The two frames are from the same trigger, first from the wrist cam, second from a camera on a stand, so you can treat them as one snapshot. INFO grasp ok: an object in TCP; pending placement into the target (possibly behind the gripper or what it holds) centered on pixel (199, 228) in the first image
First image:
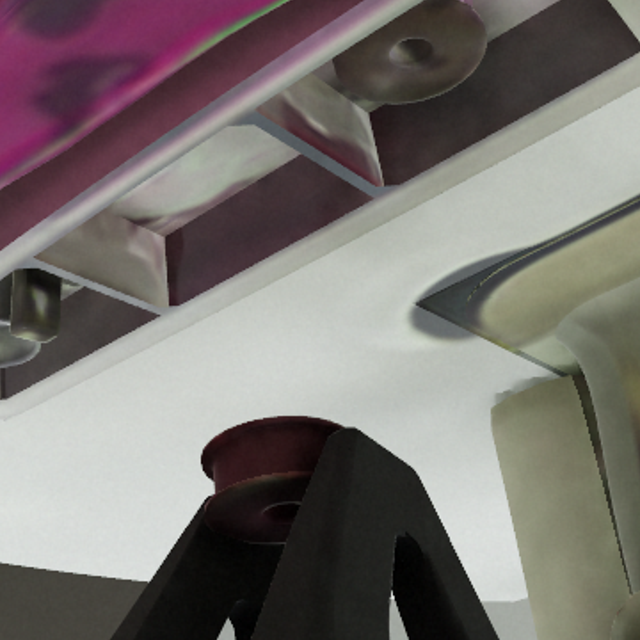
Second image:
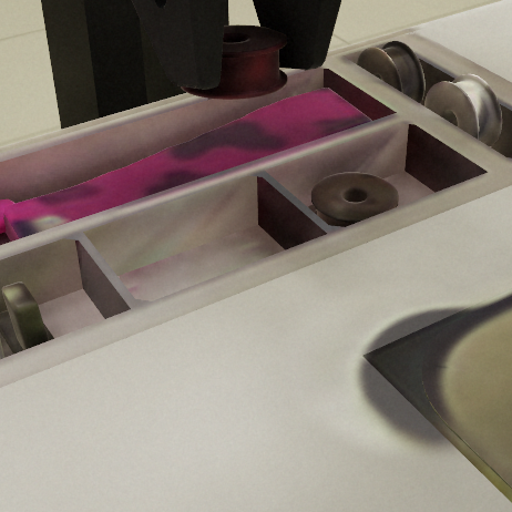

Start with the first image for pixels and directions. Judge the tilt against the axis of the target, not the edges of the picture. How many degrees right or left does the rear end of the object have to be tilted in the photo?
2° right.
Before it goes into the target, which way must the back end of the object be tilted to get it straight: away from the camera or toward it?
The back end must be tilted 9° away from the camera.
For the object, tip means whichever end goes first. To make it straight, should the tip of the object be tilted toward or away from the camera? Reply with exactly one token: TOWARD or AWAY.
TOWARD
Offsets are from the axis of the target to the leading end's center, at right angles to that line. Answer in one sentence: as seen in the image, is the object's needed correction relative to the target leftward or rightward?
Its needed correction is leftward.
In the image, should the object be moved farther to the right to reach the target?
No
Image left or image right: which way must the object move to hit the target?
Image left
